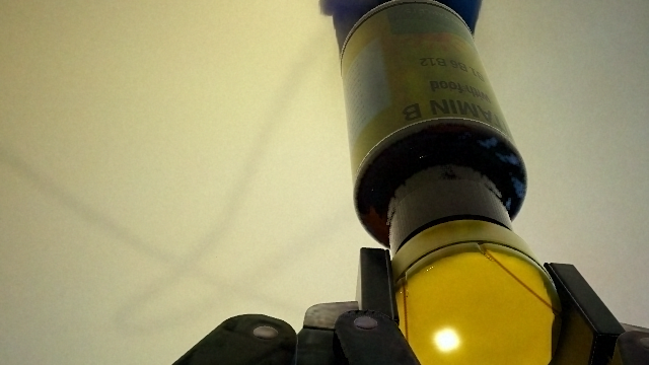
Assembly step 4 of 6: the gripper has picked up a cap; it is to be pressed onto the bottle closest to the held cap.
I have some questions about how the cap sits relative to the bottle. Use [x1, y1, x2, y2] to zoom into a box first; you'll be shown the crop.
[350, 105, 610, 365]
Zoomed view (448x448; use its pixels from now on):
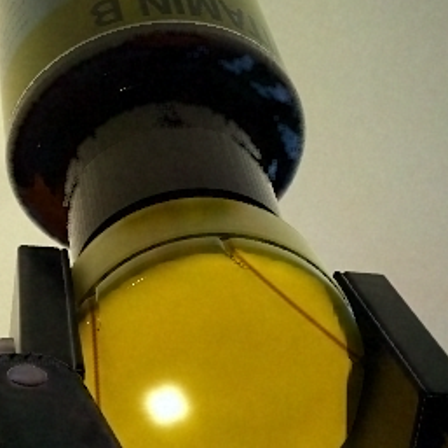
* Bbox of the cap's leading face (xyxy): [55, 198, 334, 437]
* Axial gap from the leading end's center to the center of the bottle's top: 10.5 mm
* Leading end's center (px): (193, 323)
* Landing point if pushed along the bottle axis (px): (180, 268)

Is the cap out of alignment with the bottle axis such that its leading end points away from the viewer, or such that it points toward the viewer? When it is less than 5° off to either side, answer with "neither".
Away

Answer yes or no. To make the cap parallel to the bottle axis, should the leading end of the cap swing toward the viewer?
Yes
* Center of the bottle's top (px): (182, 267)
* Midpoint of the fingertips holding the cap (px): (189, 320)
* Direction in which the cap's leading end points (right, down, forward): [0.02, -0.37, 0.93]
